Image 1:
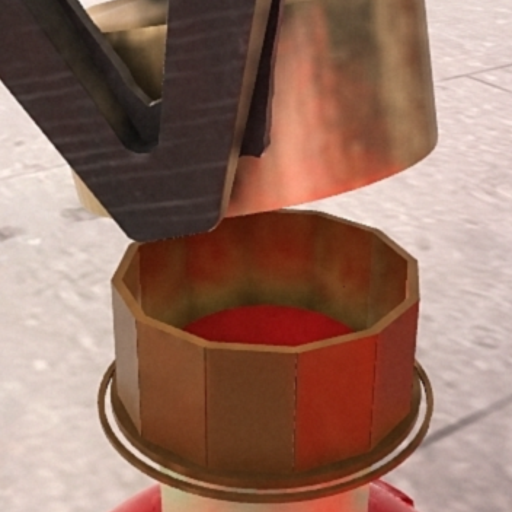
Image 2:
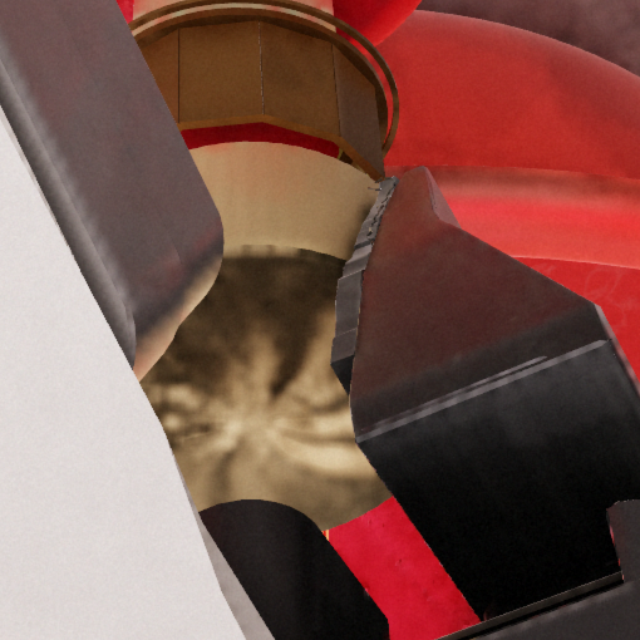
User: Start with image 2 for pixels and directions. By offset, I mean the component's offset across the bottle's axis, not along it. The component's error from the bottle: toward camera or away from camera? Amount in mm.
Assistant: Toward camera, 2 mm.
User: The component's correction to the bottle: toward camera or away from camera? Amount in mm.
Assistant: Away from camera, 2 mm.
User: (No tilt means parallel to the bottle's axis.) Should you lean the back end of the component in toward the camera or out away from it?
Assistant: away
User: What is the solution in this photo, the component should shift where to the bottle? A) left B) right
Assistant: A
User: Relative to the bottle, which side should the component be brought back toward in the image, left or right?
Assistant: Left
